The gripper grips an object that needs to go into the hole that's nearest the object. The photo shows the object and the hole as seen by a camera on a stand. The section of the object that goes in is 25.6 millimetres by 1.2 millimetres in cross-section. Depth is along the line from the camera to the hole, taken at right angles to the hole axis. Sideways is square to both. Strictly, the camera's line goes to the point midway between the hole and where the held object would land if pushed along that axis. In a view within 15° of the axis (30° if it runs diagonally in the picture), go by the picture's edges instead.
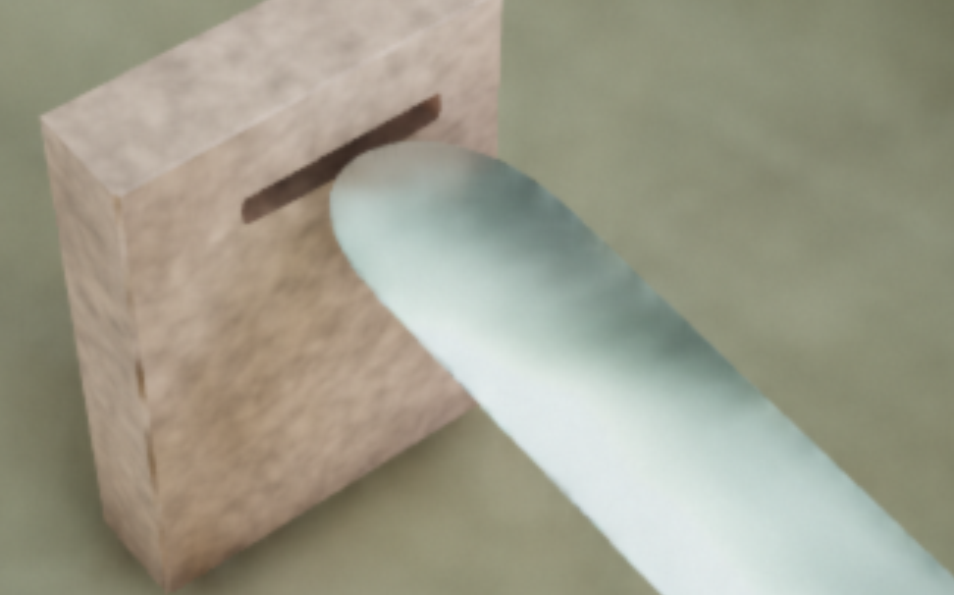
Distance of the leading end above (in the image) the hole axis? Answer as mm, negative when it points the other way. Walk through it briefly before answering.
Leading end at (373, 150), hole at (343, 159)
Gap along the axis ≈ 2.9 mm
Pushed straight in, it lands at (358, 135)
Its miss has a component of 27.5 px toward the top of the picture
Scale that way ≈ 8.46 px/mm
Offset = 27.5 / 8.46 = 3.3 mm
Answer: 3.3

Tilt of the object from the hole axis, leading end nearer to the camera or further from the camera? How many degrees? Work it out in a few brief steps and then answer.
Leading end at (373, 150)
50 mm back along its center line: (644, 422)
If it were straight, that would be at (652, 418)
The difference has a component of 2.6 px nearer to the camera
At about 3.97 px/mm, that's 2.6 / 3.97 = 0.7 mm
Its back end leans asin(0.7 / 50) = 1° that way, so its leading end points further from the camera
Answer: further, 1°

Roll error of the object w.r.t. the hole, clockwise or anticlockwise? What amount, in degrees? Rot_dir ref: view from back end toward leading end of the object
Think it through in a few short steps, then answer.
Across its leading end, its midline runs from (332, 165) to (413, 134)
Matched to the hole, that would run from (331, 172) to (413, 128)
So it's rolled about 10° clockwise
Answer: clockwise, 10°

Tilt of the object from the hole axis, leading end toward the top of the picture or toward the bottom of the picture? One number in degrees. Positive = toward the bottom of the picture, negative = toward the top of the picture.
-1

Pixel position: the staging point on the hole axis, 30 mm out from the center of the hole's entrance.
(502, 314)

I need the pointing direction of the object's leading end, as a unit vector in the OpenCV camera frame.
[-0.60, -0.61, 0.51]

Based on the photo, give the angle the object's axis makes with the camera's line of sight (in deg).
56°

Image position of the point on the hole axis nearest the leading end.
(358, 174)
